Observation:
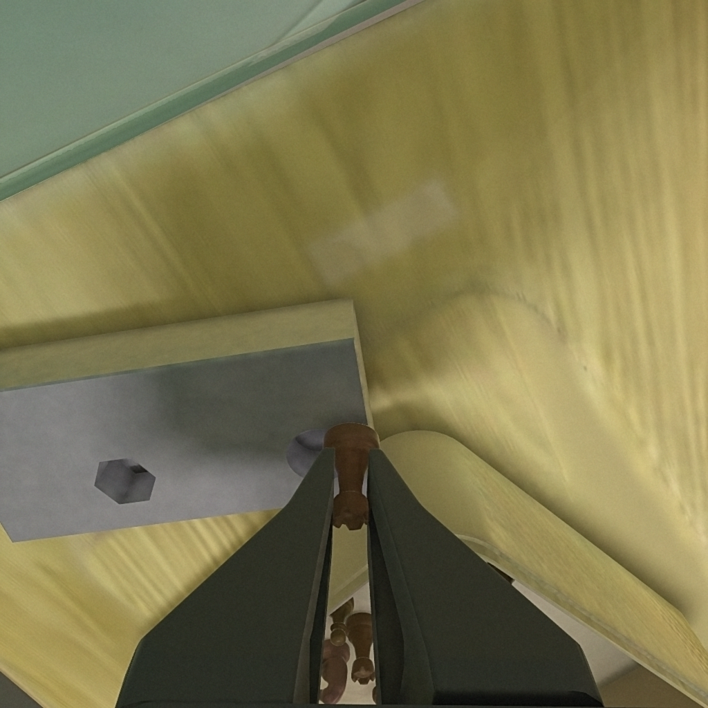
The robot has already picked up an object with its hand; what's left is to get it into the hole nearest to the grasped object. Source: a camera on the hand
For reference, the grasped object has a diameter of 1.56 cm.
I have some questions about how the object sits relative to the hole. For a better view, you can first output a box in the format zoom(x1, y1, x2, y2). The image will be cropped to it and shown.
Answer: zoom(230, 300, 500, 570)
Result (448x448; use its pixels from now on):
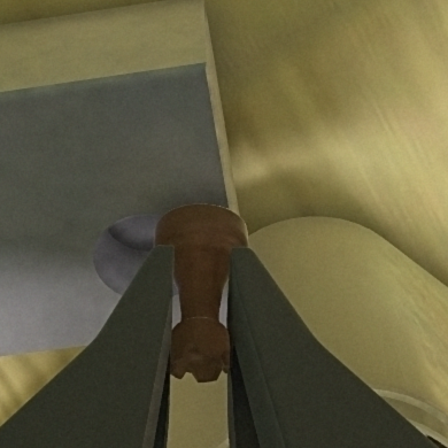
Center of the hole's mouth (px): (147, 258)
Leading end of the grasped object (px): (201, 230)
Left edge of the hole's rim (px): (93, 257)
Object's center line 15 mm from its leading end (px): (200, 310)
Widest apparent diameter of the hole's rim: 109 px
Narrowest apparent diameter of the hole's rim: 86 px
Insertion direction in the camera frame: [-0.02, -0.46, 0.89]
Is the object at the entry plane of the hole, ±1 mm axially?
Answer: No
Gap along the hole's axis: 8.0 mm
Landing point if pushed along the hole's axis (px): (200, 202)
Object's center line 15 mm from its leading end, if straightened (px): (202, 289)
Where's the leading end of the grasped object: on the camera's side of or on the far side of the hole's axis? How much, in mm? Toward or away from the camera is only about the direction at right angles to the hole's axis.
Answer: 12.4 mm to the camera's side
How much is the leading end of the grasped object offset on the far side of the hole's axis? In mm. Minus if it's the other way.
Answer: -12.4
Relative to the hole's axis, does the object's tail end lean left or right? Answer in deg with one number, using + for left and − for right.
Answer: 0
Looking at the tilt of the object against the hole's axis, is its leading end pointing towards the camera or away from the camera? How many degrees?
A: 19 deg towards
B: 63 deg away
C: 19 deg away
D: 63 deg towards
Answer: A
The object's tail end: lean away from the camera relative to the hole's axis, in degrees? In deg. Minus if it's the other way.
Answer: 19
